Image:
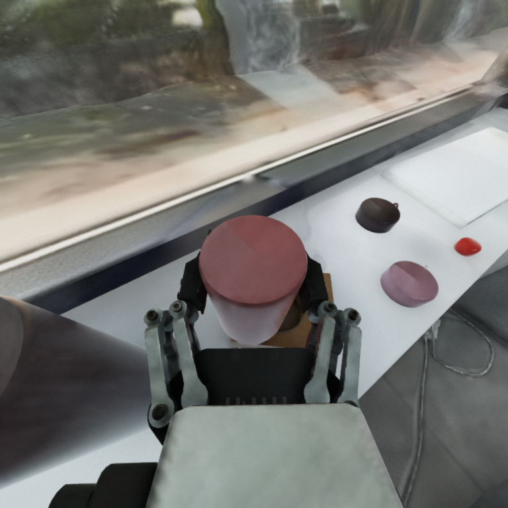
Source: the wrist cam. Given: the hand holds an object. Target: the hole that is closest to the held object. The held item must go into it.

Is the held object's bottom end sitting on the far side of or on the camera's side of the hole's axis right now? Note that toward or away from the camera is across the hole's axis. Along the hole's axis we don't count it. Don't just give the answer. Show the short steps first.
Leading end at (250, 317), hole at (278, 303)
Gap along the axis ≈ 13.6 mm
Pushed straight in, it lands at (250, 320)
Its miss has a component of 22.6 px towards the camera
Scale that way ≈ 0.79 px/mm
Offset = 22.6 / 0.79 = 28.6 mm
Answer: camera's side
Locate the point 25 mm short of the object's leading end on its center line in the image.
(251, 310)
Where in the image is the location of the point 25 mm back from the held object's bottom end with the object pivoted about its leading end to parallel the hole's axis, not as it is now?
(250, 310)
